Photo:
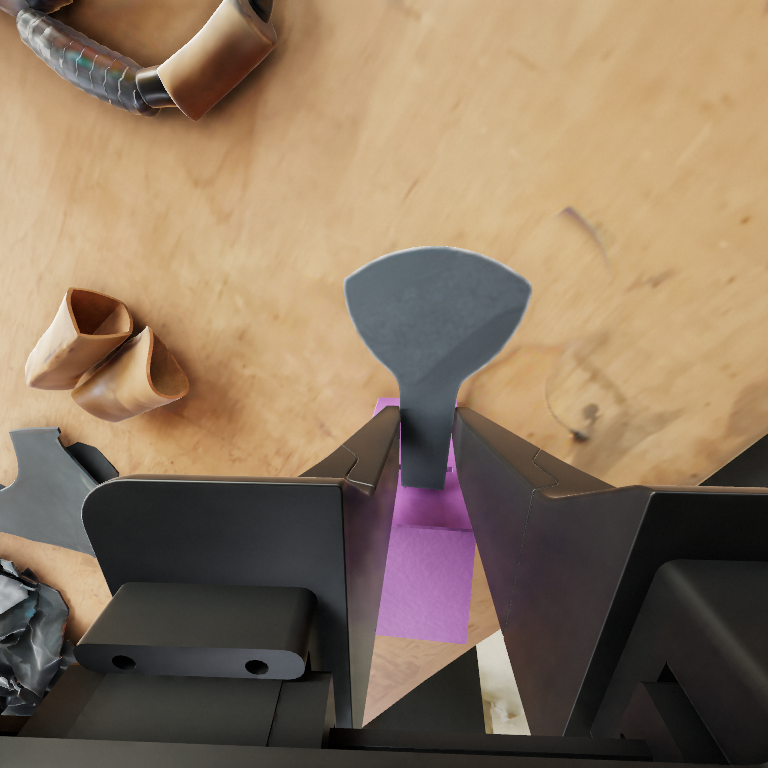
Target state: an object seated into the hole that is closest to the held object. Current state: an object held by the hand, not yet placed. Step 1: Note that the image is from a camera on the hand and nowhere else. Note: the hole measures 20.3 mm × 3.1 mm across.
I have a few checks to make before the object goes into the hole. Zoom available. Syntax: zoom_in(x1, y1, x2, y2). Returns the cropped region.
zoom_in(230, 270, 540, 580)
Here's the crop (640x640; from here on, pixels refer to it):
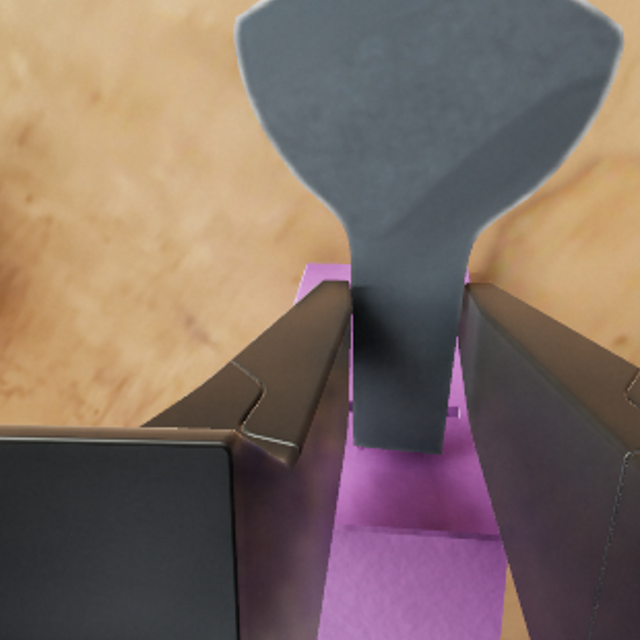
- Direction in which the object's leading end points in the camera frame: [-0.01, 0.93, 0.37]

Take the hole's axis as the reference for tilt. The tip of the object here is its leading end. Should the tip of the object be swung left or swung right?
It should be swung right.

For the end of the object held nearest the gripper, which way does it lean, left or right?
right

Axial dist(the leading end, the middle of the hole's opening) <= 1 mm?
Yes
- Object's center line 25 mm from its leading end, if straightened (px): [399, 307]
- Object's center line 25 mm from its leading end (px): [405, 306]
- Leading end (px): [397, 448]

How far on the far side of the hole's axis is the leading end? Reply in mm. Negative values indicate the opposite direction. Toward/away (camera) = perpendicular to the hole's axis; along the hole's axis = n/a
-11

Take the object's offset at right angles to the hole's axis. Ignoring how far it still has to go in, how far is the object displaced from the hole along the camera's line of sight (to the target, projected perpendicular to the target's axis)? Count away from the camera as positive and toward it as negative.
-11 mm
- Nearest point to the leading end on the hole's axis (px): [399, 405]
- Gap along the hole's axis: 1 mm

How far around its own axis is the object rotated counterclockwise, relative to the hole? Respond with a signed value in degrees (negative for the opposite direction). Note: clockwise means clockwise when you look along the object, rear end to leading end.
-2.6
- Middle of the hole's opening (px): [399, 408]
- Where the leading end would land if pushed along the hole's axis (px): [397, 452]
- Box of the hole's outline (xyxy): [339, 400, 460, 417]

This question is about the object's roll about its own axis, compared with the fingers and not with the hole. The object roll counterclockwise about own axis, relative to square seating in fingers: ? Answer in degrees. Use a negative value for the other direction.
-8.0
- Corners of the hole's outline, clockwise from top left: [341, 400], [459, 406], [460, 417], [339, 411]
